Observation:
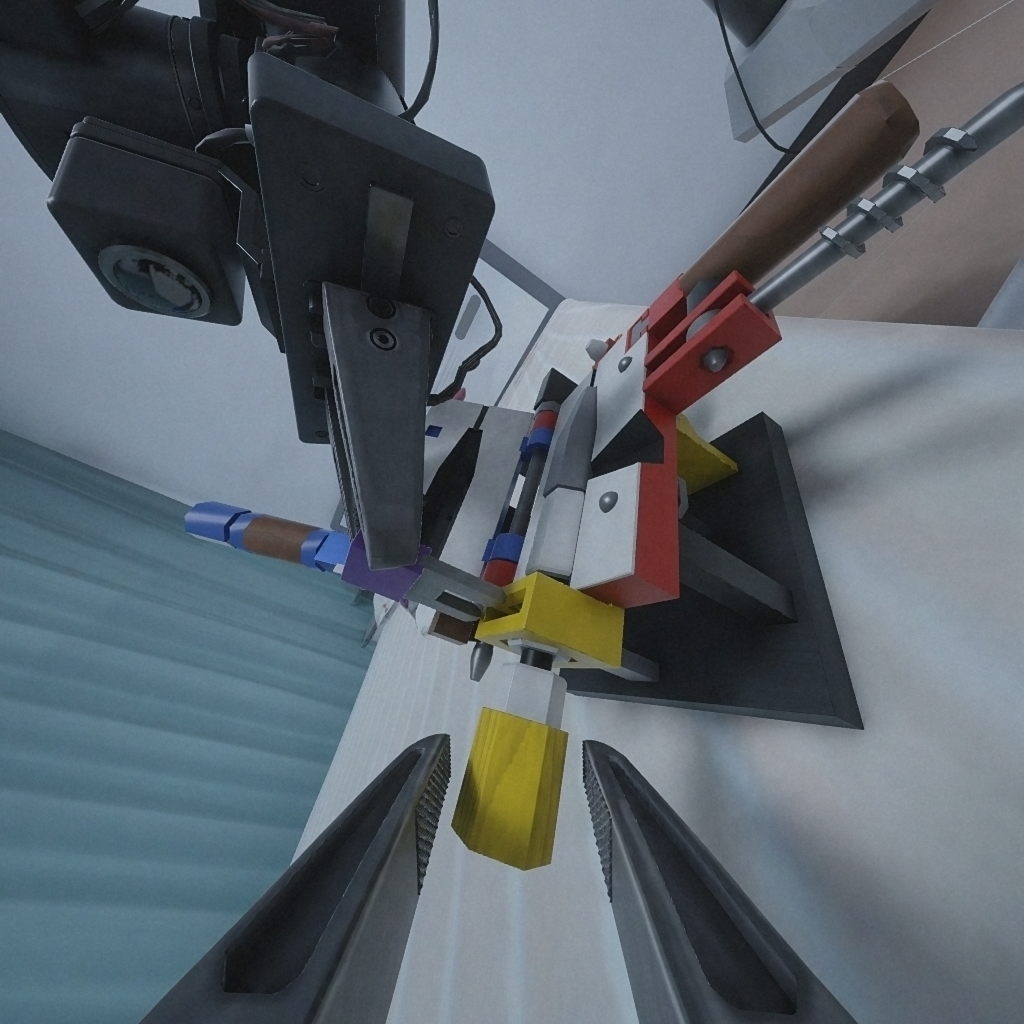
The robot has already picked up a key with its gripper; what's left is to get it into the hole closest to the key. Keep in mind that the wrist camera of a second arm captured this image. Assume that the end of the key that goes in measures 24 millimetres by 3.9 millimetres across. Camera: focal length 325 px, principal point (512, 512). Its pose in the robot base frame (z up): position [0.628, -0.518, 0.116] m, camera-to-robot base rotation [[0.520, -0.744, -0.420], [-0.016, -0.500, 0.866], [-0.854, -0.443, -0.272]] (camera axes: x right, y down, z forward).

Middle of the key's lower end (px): (490, 609)
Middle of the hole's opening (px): (502, 606)
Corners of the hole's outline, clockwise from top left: (488, 602), (526, 588), (520, 611), (482, 622)
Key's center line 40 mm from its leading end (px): (361, 554)
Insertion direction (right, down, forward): [0.85, 0.44, 0.27]
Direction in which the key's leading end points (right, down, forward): [0.85, 0.45, 0.27]
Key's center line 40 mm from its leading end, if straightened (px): (360, 555)
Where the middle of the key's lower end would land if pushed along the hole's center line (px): (492, 610)
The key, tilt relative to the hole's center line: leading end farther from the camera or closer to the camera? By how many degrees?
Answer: 0°
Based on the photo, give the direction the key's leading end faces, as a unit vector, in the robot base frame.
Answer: [0.00, -0.01, -1.00]
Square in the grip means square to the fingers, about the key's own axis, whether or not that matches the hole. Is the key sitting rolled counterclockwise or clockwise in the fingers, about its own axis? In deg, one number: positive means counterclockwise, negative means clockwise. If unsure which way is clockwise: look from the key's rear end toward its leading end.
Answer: 9
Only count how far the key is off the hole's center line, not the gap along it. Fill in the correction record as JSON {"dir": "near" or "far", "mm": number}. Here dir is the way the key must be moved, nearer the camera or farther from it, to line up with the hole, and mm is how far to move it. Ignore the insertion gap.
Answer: {"dir": "near", "mm": 6.6}
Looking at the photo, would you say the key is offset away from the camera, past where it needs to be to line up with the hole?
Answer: Yes
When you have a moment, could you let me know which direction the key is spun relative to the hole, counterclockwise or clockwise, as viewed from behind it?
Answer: Counterclockwise
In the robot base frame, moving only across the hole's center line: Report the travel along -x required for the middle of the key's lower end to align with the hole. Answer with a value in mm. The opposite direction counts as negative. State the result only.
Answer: -6.0
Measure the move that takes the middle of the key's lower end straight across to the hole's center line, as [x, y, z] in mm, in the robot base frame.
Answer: [6.0, -3.4, 0.0]
